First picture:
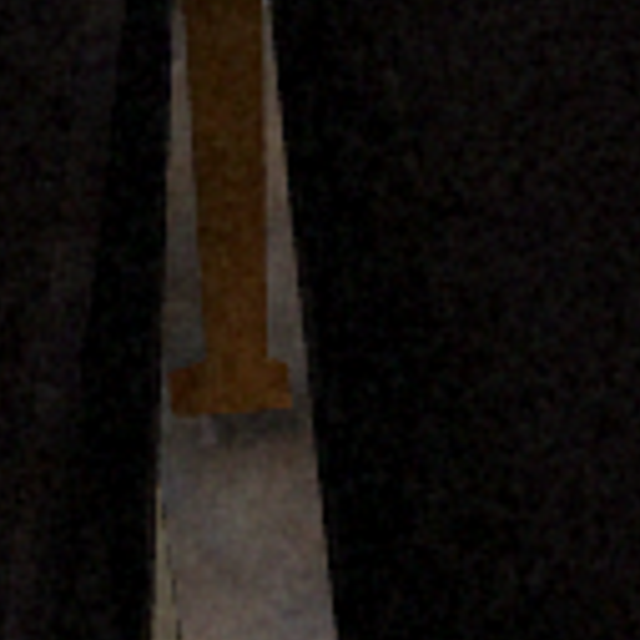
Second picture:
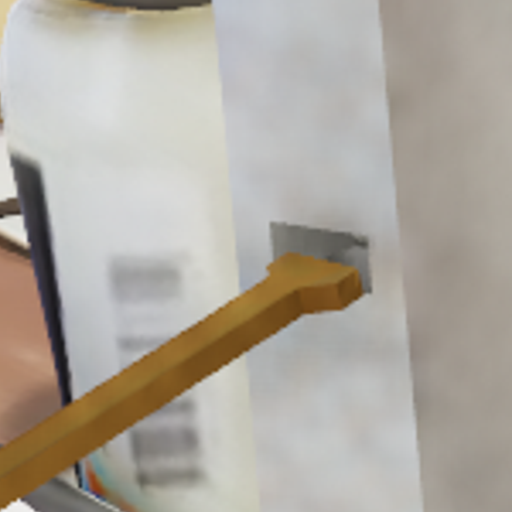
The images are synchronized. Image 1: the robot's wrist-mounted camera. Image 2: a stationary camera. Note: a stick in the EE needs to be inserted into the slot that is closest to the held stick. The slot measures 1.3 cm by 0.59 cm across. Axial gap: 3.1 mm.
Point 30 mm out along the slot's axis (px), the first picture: (246, 331)
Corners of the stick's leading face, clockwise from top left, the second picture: (288, 250), (358, 268), (365, 295), (295, 277)
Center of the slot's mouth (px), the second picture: (320, 257)
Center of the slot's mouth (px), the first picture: (276, 402)

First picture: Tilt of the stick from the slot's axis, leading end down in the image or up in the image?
Down
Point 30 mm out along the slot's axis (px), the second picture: (110, 339)
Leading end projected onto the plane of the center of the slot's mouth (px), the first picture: (234, 404)
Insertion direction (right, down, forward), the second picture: [0.71, -0.25, 0.65]
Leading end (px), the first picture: (230, 397)

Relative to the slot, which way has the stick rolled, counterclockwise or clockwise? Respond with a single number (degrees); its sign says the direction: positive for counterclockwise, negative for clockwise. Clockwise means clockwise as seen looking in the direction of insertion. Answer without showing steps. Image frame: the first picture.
-1
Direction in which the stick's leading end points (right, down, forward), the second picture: [0.74, -0.45, 0.51]
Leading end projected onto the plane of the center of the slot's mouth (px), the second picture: (347, 264)

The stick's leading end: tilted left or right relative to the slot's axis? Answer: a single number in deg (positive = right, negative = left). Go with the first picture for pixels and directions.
-4
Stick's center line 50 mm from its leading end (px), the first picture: (217, 107)
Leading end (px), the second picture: (326, 273)
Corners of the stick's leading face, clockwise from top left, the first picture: (169, 387), (288, 377), (293, 407), (172, 417)
